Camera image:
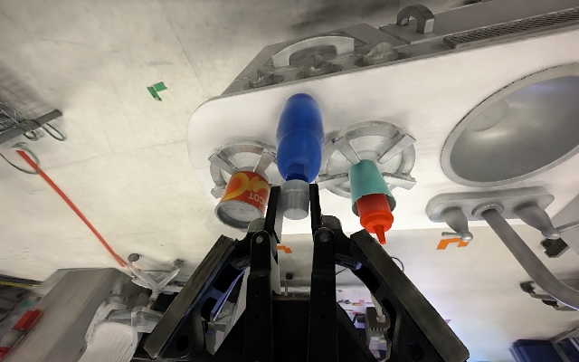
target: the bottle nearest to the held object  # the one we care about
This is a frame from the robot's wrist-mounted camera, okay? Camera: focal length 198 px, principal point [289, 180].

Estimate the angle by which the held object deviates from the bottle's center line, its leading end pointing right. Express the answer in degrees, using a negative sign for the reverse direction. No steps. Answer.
-3
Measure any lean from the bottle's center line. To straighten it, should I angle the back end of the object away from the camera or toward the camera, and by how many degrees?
Toward the camera, 10 degrees
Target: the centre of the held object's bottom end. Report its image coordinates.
[296, 188]
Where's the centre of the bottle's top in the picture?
[296, 180]
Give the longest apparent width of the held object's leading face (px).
31 px
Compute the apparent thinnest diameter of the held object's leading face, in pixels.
17 px
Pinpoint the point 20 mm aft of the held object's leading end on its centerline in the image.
[295, 210]
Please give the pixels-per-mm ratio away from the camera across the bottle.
0.9
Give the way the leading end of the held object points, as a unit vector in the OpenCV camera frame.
[0.04, -0.80, 0.59]
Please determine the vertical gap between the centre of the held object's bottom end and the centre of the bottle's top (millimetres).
9.1 mm
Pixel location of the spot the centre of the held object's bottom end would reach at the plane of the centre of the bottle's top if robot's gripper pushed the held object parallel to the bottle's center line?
[296, 180]
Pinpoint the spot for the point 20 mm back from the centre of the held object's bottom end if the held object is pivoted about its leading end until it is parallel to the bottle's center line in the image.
[294, 207]
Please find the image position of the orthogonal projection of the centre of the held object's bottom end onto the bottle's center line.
[296, 188]
